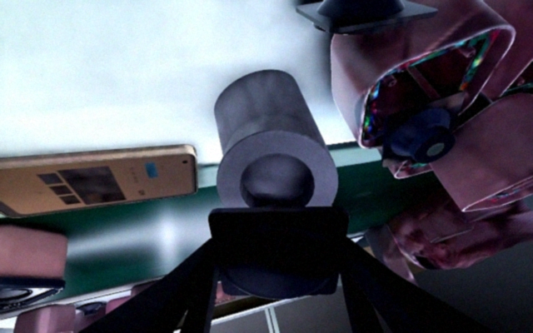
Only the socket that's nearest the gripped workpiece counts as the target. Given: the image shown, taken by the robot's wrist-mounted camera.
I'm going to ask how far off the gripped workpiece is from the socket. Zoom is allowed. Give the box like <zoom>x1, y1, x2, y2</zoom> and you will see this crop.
<zoom>200, 90, 390, 280</zoom>
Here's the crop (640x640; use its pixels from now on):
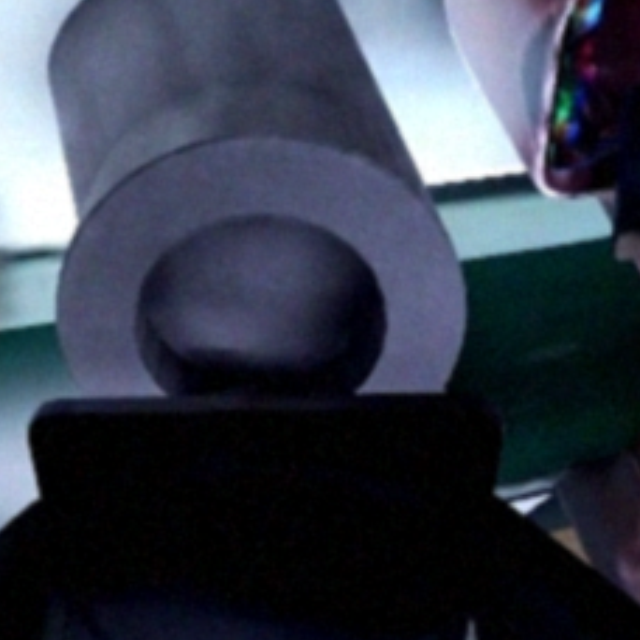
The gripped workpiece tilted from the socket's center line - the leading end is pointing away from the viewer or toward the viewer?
Toward
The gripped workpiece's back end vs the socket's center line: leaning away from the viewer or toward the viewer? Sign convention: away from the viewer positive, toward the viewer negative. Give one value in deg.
4
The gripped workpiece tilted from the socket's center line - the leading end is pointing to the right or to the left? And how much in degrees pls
0 degrees
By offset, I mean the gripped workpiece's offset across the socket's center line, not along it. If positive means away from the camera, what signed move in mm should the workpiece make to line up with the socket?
-3 mm
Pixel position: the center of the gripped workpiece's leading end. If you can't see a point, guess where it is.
(262, 454)
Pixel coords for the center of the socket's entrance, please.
(259, 329)
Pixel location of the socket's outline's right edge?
(387, 325)
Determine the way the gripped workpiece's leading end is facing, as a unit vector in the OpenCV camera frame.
[0.02, -0.53, 0.85]
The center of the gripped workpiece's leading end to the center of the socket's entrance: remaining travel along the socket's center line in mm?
29 mm
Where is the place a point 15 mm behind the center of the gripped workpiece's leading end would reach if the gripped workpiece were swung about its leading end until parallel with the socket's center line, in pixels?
(264, 532)
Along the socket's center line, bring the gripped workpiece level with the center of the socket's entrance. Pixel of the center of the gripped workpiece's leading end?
(259, 342)
